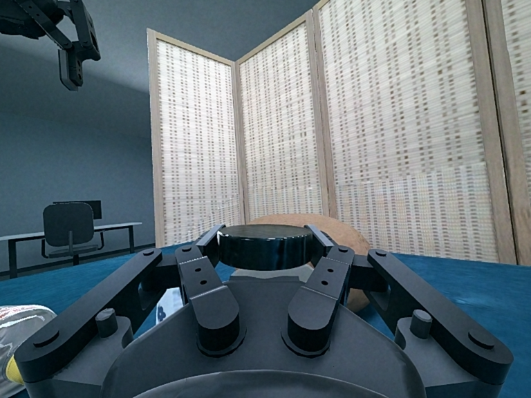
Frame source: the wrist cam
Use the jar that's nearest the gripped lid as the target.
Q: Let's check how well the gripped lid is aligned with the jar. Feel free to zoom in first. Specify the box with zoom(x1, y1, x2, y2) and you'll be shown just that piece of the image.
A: zoom(170, 190, 370, 390)
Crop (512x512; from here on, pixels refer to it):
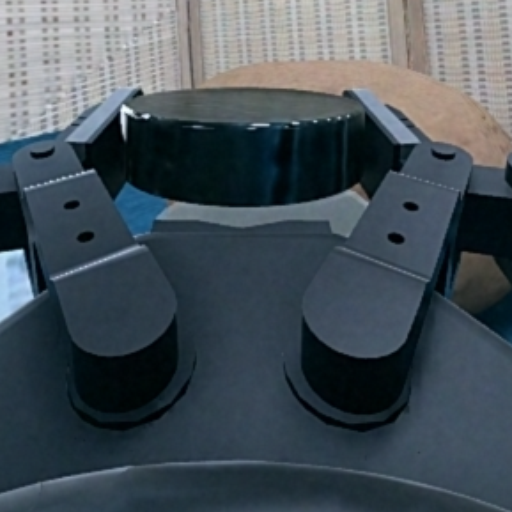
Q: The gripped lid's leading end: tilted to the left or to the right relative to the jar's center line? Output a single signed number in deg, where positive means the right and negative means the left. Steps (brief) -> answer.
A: Leading end at (242, 164)
10 mm back along its center line: (242, 127)
If it were straight, that would be at (239, 127)
The difference has a component of 3.4 px to the right
At about 3.64 px/mm, that's 3.4 / 3.64 = 0.9 mm
Its top leans asin(0.9 / 10) = 5° that way, so its leading end points to the left
=> -5
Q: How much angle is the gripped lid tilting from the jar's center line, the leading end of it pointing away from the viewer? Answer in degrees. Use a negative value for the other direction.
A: 1
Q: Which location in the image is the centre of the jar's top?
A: (260, 210)
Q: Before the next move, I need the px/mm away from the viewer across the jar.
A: 1.3
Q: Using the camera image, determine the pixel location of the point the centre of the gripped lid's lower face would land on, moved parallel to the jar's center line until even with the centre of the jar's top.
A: (246, 207)
